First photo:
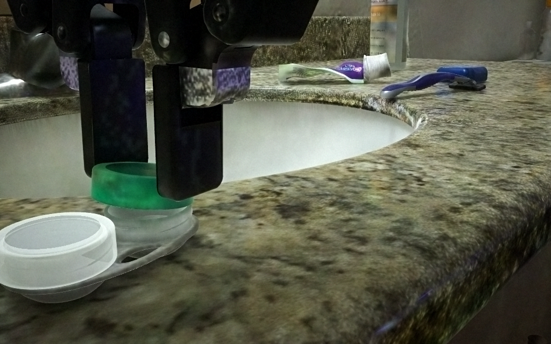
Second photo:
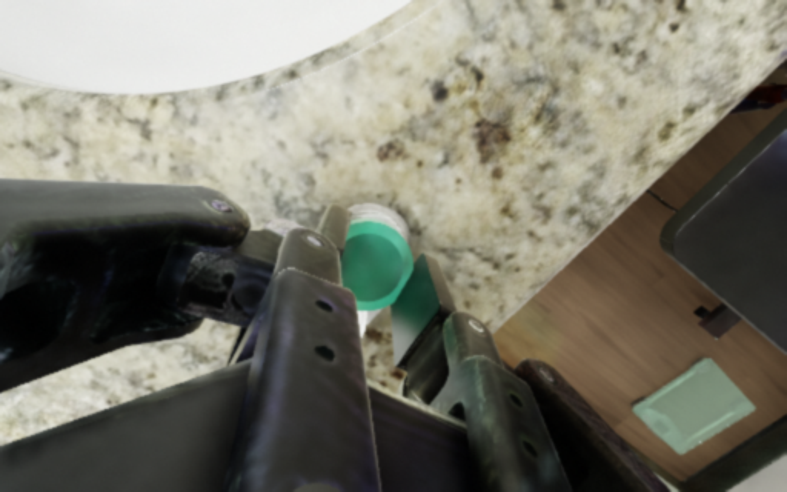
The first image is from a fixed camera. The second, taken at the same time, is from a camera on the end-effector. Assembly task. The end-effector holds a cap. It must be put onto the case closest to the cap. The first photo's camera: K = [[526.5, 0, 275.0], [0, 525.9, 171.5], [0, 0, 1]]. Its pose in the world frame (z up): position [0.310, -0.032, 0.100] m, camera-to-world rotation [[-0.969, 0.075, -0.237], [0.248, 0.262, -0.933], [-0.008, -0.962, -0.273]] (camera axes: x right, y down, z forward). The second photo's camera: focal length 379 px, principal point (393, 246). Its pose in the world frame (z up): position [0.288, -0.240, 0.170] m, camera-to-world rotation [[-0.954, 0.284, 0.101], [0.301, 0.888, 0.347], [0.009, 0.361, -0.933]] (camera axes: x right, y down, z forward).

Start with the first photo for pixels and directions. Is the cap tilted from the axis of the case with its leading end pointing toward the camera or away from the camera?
Toward

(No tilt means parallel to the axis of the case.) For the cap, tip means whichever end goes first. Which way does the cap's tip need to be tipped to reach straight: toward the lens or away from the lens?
Away from the lens, by 5°.

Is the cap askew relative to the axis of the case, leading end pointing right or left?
Left

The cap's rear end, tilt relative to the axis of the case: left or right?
Right
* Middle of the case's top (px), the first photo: (148, 205)
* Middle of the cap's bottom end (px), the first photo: (143, 198)
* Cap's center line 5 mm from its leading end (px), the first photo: (144, 182)
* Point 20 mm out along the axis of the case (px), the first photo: (143, 143)
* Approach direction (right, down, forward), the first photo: [0.01, 0.96, 0.27]
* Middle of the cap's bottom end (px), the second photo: (366, 261)
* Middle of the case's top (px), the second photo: (368, 251)
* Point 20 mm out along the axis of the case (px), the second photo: (365, 275)
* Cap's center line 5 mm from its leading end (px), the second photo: (367, 265)
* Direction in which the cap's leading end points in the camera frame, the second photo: [-0.12, -0.23, 0.97]
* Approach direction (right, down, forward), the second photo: [-0.01, -0.36, 0.93]
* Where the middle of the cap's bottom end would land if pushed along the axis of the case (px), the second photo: (366, 257)
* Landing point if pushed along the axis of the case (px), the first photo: (144, 208)
